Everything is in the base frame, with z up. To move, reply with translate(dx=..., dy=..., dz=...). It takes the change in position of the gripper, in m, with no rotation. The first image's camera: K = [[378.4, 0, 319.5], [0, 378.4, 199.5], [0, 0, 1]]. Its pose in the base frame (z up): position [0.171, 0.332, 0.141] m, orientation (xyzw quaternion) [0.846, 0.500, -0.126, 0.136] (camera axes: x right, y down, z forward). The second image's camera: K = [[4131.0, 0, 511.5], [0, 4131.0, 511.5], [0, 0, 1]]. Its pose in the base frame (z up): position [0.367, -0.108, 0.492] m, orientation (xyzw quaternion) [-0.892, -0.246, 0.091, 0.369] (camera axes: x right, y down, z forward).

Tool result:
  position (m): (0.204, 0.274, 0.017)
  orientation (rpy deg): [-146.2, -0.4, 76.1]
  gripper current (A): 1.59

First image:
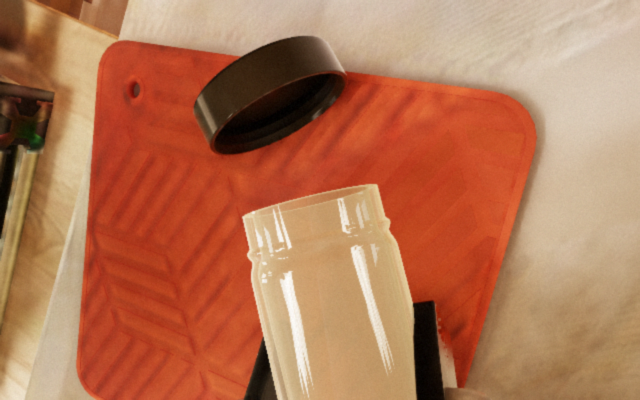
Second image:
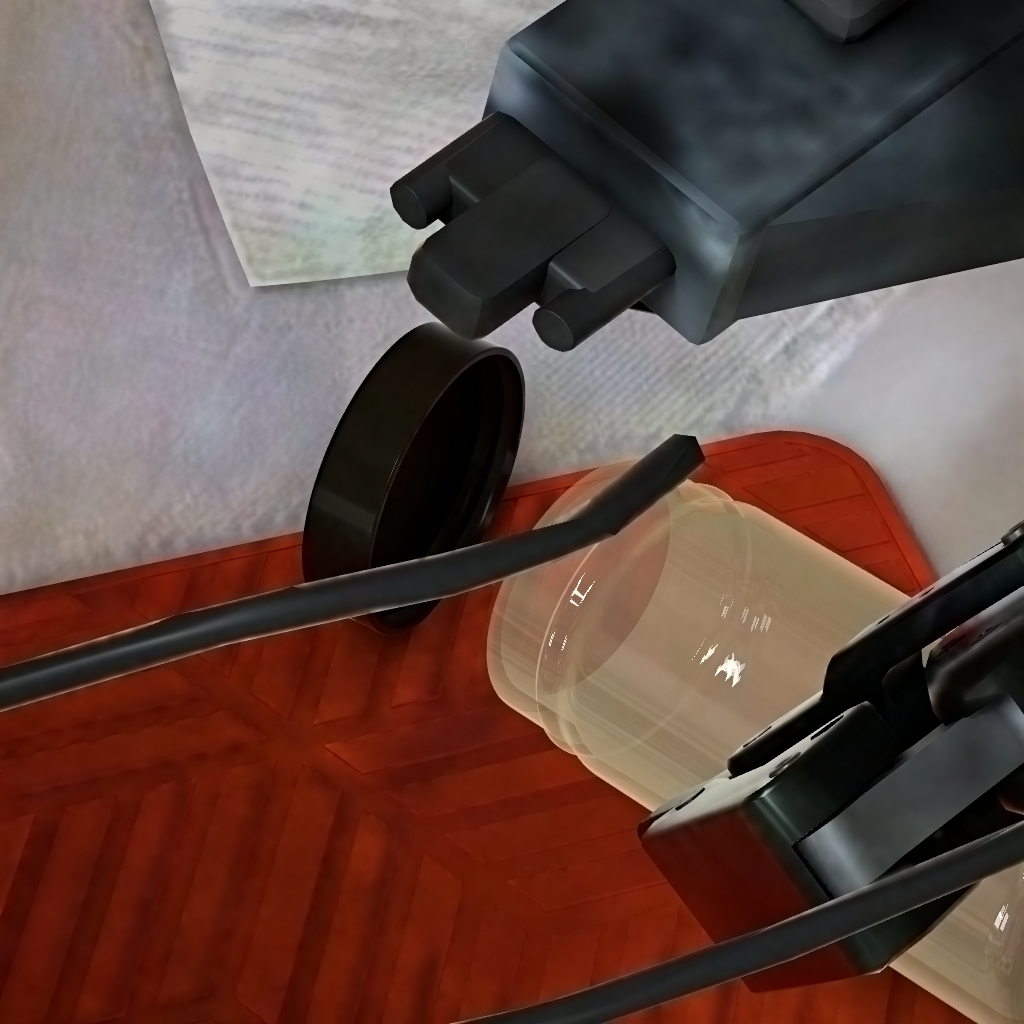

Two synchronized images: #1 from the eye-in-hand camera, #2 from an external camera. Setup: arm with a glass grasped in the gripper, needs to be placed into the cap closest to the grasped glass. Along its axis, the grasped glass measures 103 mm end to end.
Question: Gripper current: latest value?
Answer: 1.59 A
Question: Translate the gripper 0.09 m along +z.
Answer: translate(dx=0.000, dy=0.000, dz=0.090)
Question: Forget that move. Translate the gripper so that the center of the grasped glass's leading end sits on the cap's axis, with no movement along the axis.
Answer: translate(dx=0.000, dy=0.005, dz=0.001)
